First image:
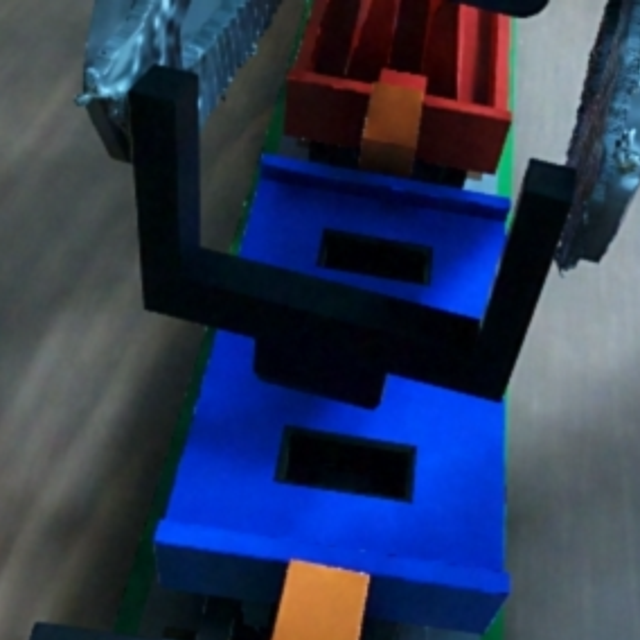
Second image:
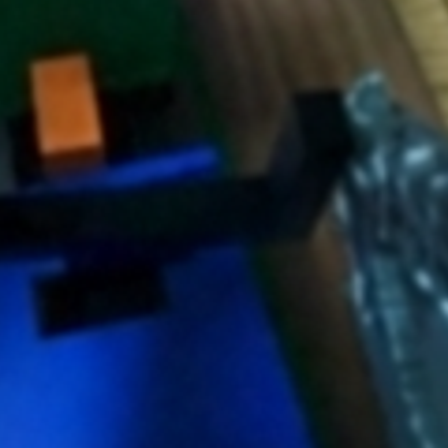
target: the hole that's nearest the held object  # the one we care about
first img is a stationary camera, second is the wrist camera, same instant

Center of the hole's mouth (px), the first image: [347, 463]
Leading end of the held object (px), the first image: [321, 382]
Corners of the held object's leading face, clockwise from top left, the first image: [269, 351], [386, 382], [376, 415], [254, 382]
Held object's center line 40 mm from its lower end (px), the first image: [352, 151]
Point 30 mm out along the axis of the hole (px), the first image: [369, 353]
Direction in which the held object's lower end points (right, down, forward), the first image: [-0.15, 0.68, 0.72]
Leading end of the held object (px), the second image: [127, 246]
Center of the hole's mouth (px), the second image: [98, 293]
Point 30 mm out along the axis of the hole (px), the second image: [80, 220]
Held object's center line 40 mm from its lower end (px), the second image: [117, 146]
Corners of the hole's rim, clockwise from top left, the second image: [35, 280], [150, 254], [164, 306], [43, 334]
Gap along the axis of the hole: 19.7 mm
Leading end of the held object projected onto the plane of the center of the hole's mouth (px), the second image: [134, 292]
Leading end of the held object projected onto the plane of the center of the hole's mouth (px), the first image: [311, 451]

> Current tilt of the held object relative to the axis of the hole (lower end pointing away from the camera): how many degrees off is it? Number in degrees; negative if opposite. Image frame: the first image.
-7.0

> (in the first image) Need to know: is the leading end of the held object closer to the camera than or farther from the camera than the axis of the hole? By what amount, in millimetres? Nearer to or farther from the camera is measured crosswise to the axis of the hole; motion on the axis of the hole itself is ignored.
Farther, 1.1 mm

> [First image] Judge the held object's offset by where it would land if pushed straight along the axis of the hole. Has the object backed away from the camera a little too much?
Yes

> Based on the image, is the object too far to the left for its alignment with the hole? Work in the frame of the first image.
Yes

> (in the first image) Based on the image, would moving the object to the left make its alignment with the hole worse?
Yes

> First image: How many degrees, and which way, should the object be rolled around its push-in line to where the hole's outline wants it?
8.2° counterclockwise.

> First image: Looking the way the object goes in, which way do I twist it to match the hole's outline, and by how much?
Counterclockwise, 8.2°
